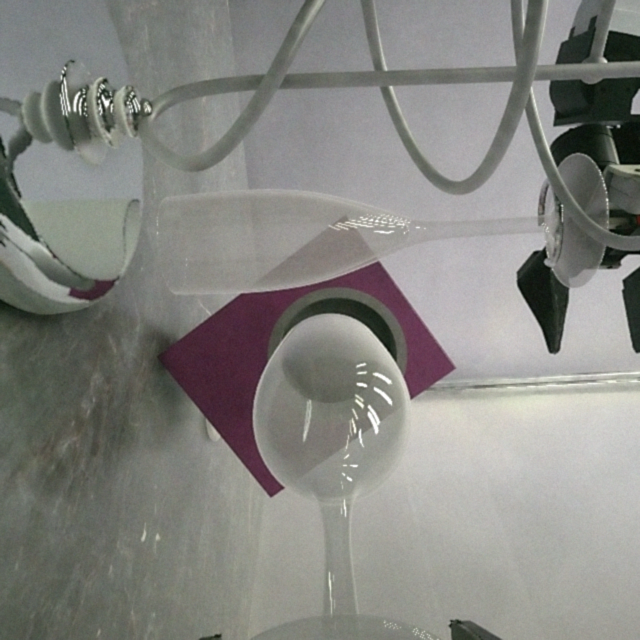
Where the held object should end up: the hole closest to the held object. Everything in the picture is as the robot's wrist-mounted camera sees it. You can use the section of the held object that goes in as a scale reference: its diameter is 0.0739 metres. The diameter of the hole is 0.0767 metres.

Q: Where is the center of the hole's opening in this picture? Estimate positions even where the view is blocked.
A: (337, 356)
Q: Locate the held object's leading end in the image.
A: (330, 361)
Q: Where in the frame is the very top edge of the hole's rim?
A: (337, 297)
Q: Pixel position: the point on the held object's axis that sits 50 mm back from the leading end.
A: (332, 406)
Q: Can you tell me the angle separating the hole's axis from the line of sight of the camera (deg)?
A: 13°
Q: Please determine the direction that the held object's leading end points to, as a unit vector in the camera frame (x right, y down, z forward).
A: [-0.01, -0.39, 0.92]
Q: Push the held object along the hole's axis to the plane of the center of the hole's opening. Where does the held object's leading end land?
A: (329, 351)
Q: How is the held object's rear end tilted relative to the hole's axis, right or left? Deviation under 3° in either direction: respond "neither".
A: neither
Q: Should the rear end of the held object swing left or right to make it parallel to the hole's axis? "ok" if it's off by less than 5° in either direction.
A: ok
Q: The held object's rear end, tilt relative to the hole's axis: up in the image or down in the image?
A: down
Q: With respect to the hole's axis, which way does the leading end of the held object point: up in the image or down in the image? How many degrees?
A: up, 14°
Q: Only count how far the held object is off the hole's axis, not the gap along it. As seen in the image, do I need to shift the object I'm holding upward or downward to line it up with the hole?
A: downward
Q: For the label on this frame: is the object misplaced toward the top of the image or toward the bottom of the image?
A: Top
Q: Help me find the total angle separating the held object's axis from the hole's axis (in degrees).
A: 14°
